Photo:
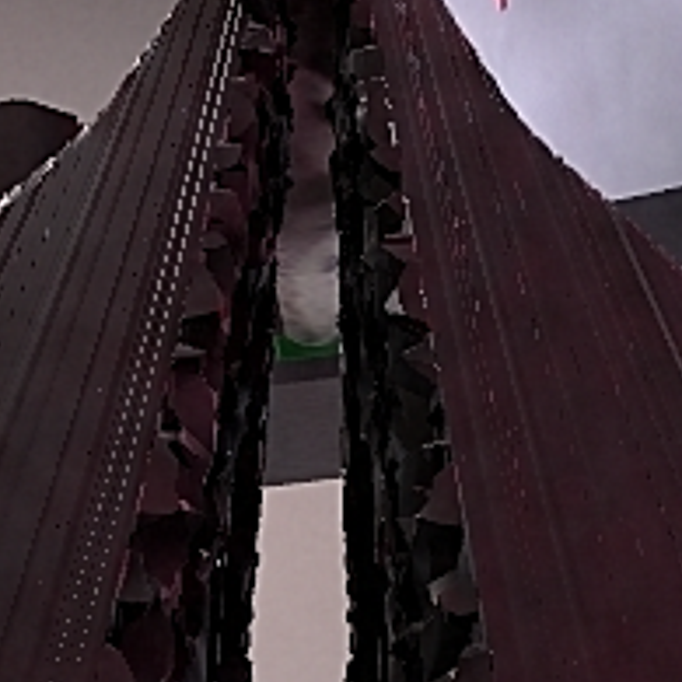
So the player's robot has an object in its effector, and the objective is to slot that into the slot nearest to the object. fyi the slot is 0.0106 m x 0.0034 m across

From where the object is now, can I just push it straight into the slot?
No. Swing the object's rear end 5 deg to the right and 6 deg further from the camera, pivoting on its leading end. Roll it 9 deg anticlockwise, as seen from its rear end. Then slide it straight in.
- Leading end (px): (320, 338)
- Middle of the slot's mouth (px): (320, 343)
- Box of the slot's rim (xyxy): [277, 327, 362, 359]
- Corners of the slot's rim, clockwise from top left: (277, 337), (357, 327), (362, 349), (281, 359)
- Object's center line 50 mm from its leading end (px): (310, 154)
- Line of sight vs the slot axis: 27 deg
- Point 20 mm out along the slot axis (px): (334, 271)
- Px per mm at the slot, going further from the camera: 6.5
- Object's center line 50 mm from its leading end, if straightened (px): (362, 118)
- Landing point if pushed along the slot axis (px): (319, 343)
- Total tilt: 8 deg
